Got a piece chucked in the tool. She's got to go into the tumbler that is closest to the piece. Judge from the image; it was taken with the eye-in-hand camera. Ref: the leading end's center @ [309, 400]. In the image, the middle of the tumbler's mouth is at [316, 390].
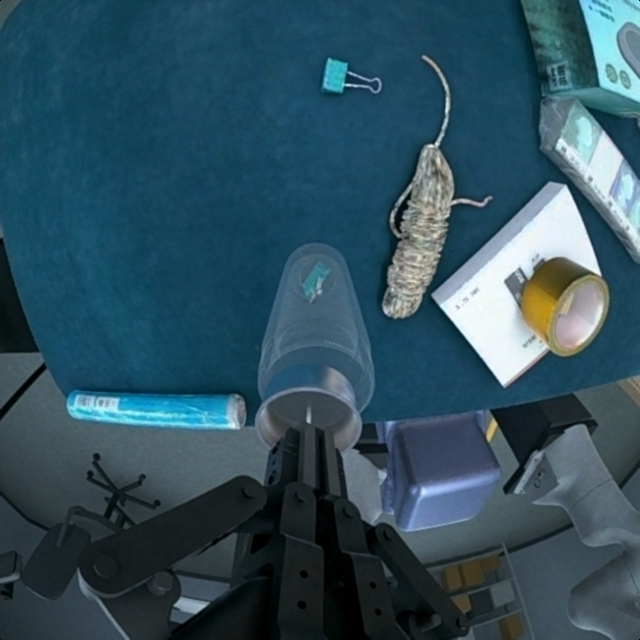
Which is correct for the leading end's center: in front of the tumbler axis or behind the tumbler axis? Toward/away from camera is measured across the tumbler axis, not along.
Behind

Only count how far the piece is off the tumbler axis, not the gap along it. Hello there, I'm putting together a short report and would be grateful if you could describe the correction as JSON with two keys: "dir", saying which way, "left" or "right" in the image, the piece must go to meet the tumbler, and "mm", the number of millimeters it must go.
{"dir": "right", "mm": 3.5}

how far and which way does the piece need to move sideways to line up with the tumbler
3.5 mm right

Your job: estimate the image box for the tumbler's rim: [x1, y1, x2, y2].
[264, 347, 367, 424]

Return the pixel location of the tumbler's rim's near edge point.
[317, 346]

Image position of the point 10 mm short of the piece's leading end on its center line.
[308, 413]

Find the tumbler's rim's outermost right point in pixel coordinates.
[368, 390]

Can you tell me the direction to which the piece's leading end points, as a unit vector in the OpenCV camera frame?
[0.00, -0.42, 0.91]

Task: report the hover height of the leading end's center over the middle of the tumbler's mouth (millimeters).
2.8

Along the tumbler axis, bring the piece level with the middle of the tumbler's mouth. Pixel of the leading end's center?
[309, 397]

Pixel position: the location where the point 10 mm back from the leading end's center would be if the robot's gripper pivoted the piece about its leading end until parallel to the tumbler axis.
[309, 414]
